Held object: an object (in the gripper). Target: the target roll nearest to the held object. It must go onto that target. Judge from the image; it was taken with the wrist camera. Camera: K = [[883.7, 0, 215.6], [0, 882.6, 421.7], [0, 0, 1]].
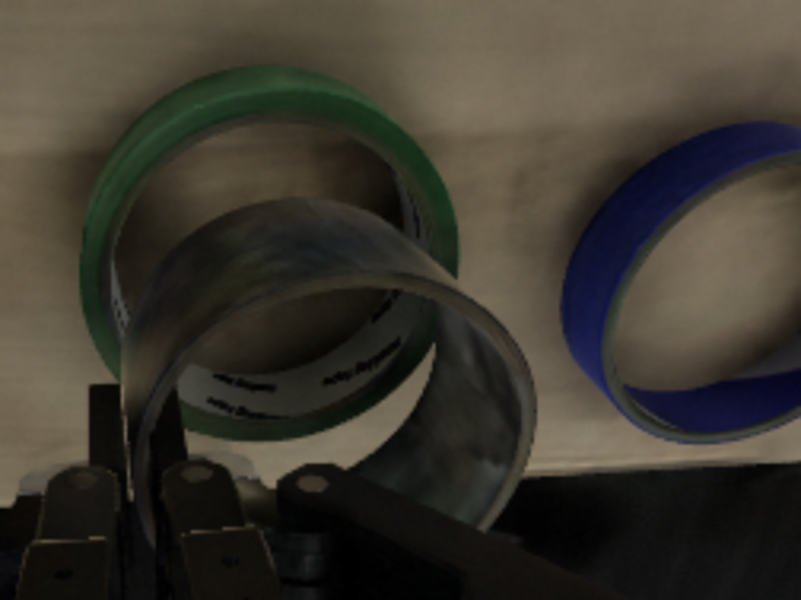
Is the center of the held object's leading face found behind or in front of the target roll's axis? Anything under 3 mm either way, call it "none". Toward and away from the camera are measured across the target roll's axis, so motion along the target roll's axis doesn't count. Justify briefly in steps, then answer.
Leading end at (283, 358), target roll at (271, 286)
Gap along the axis ≈ 6.7 mm
Pushed straight on, it lands at (279, 346)
Its miss has a component of 58.9 px away from the viewer
Scale that way ≈ 3.65 px/mm
Offset = 58.9 / 3.65 = 16.1 mm
Answer: Behind
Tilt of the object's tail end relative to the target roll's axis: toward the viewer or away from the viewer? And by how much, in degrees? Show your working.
Leading end at (283, 358)
30 mm back along its center line: (312, 419)
If it were straight, that would be at (304, 424)
The difference has a component of 2.6 px toward the viewer
At about 3.86 px/mm, that's 2.6 / 3.86 = 0.7 mm
Its tail end leans asin(0.7 / 30) = 1° that way, so its leading end points away from the viewer
Answer: Toward, 1°
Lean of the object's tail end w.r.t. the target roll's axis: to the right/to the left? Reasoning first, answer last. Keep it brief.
Leading end at (283, 358)
30 mm back along its center line: (312, 419)
If it were straight, that would be at (304, 424)
The difference has a component of 9.5 px to the right
At about 4.69 px/mm, that's 9.5 / 4.69 = 2.0 mm
Its tail end leans asin(2.0 / 30) = 4° that way, so its leading end points to the left
Answer: Right
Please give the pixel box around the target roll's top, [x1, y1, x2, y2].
[80, 86, 457, 443]
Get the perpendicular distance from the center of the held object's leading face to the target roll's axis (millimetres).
16.3 mm
